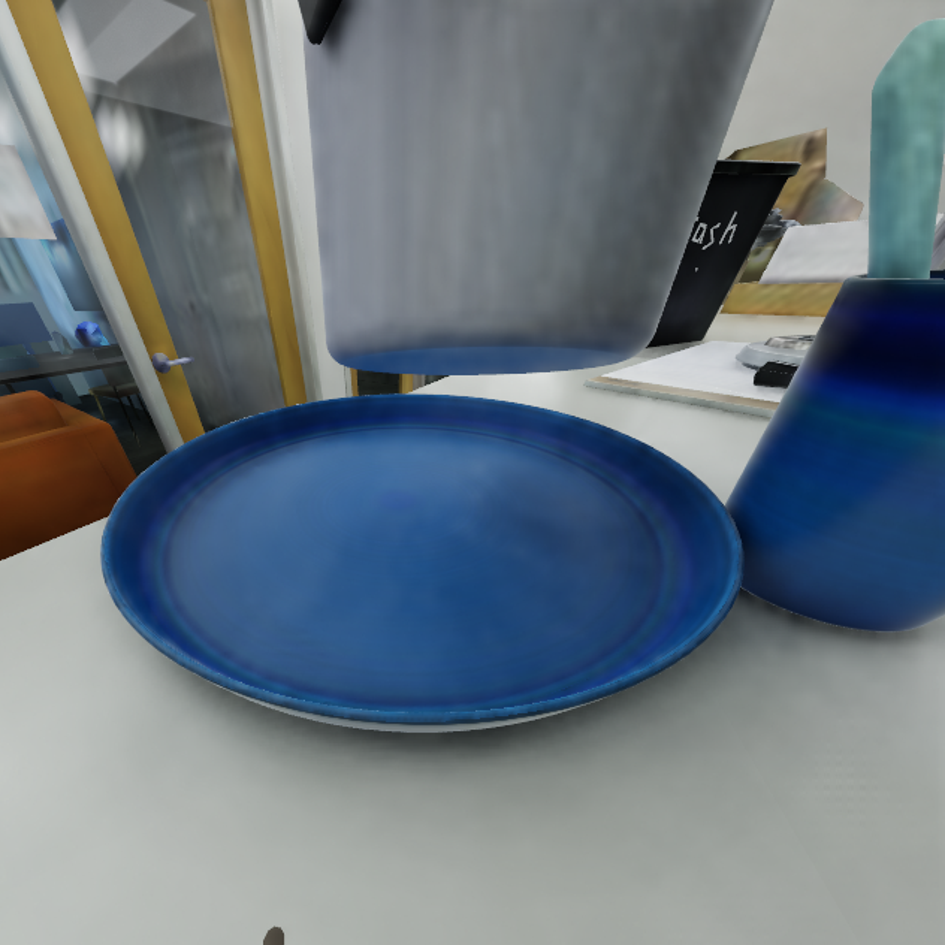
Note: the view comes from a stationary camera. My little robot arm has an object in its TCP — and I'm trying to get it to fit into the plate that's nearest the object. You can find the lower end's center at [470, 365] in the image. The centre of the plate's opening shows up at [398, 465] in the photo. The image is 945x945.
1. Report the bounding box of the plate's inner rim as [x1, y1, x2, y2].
[111, 396, 736, 709]
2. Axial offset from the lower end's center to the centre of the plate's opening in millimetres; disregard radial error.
38.3 mm
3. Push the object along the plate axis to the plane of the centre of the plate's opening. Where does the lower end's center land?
[458, 459]
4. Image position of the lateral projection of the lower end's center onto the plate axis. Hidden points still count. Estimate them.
[399, 371]
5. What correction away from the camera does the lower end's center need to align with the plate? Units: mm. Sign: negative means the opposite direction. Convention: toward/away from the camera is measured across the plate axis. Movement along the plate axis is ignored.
-8.5
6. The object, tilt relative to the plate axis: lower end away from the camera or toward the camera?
toward
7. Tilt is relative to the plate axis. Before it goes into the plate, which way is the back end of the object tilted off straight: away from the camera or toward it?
The back end is tilted 15° away from the camera.
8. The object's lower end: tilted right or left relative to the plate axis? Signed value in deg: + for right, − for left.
-1
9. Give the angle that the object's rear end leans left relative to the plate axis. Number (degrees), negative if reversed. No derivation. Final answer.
-1
